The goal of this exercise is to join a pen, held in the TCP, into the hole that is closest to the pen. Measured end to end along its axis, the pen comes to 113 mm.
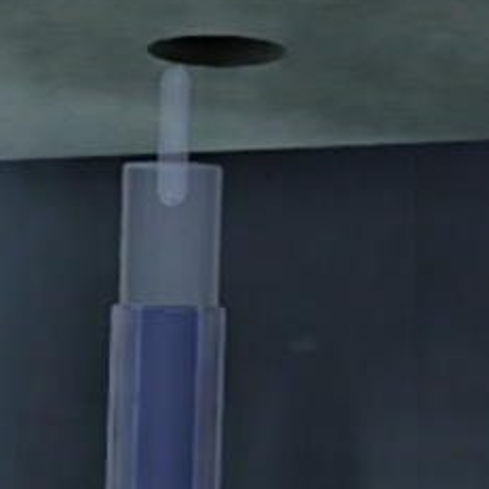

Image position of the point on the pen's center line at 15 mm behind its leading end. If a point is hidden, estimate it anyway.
(170, 261)
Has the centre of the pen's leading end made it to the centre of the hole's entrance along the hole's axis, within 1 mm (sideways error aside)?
yes
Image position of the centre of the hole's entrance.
(217, 51)
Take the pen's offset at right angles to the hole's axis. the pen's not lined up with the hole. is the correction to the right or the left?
to the right
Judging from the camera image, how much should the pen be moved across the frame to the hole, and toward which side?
3.0 mm toward the right
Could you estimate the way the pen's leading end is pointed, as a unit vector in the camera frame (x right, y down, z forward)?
[0.03, -1.00, -0.01]
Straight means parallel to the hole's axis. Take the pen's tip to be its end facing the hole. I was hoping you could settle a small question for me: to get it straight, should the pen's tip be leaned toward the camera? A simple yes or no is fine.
No
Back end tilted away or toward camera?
away
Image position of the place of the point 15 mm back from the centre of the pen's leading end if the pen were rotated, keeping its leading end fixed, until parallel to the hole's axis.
(168, 260)
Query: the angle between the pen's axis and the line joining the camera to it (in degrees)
81
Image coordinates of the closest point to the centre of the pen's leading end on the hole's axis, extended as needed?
(217, 54)
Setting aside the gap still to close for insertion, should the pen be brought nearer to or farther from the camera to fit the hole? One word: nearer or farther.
nearer
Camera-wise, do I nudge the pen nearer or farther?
nearer
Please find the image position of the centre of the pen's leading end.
(176, 65)
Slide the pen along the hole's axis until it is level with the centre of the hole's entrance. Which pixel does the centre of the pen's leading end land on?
(176, 63)
